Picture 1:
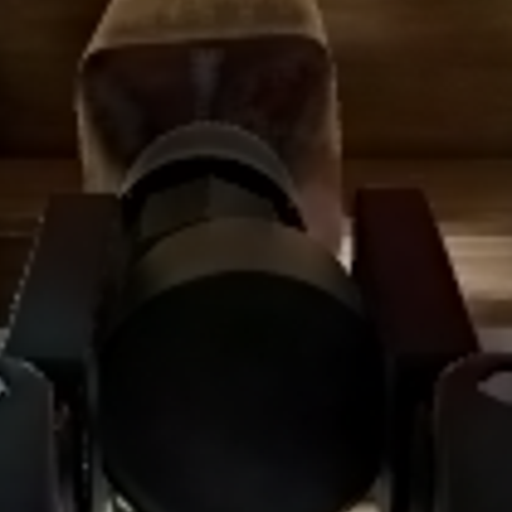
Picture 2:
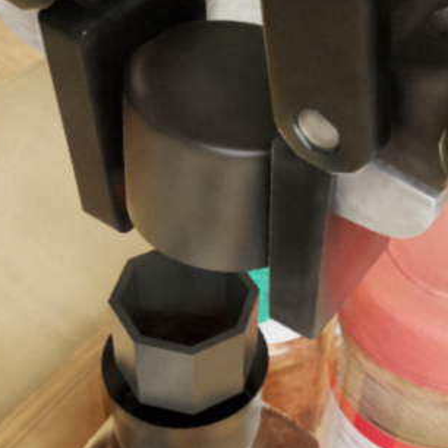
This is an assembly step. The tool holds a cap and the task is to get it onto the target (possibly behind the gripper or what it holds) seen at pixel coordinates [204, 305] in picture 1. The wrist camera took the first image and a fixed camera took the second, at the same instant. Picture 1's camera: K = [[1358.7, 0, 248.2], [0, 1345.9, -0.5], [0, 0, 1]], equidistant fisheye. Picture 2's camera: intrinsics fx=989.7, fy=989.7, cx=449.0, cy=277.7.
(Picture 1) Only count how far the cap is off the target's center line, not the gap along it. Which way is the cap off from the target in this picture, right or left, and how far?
Right, 4 mm
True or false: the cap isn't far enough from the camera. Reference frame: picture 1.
True
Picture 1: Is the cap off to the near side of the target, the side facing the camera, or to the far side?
near
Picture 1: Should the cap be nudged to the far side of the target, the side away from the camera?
Yes
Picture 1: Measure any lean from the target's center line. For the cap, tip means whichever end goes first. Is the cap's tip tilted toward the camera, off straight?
No.
